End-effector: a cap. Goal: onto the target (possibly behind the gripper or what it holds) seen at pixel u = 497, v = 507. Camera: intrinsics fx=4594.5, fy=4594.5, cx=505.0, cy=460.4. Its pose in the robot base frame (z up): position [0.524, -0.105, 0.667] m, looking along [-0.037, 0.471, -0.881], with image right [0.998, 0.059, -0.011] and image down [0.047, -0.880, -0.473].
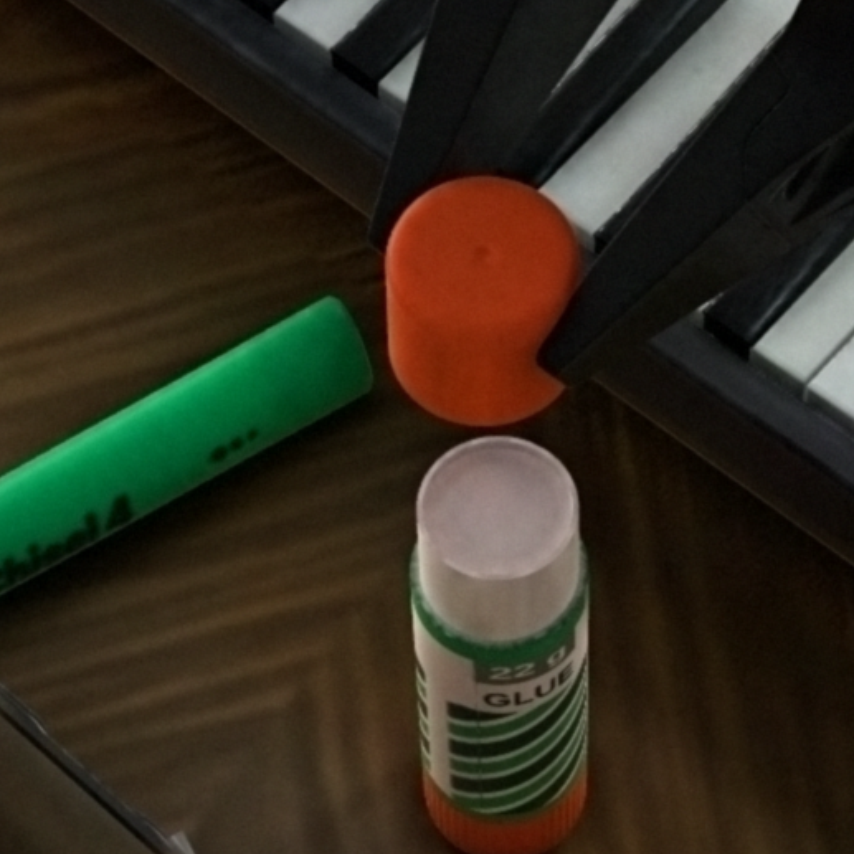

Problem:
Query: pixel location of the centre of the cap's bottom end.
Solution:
(484, 343)

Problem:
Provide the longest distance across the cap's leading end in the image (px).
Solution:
192

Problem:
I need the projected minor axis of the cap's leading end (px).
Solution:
165

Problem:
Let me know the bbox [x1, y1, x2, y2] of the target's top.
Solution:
[416, 435, 578, 579]

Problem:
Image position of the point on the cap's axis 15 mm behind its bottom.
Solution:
(483, 286)

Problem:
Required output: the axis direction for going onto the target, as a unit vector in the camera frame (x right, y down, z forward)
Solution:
[0.01, 0.47, 0.88]

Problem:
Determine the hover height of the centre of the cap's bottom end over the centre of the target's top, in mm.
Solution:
35

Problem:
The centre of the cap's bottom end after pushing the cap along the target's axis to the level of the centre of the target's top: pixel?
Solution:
(487, 464)

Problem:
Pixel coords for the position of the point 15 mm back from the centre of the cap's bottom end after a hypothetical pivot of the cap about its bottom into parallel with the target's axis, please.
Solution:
(482, 287)

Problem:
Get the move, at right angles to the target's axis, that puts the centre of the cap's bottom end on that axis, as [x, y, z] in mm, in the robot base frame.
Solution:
[1.8, -6.8, 0.0]

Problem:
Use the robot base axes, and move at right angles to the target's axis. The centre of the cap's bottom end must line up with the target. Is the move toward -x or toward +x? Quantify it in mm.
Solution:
2 mm +x

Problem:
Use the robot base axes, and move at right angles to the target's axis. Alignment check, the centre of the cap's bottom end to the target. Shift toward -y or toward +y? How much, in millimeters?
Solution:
7 mm -y

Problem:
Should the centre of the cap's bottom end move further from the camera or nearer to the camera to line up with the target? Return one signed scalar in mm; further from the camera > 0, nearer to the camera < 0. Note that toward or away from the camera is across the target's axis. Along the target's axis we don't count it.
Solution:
-7

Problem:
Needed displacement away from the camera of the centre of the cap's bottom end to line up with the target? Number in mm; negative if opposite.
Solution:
-7

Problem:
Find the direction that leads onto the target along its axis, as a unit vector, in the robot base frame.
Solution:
[0.00, 0.00, -1.00]

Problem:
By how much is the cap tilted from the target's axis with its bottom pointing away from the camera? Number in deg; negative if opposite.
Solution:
0
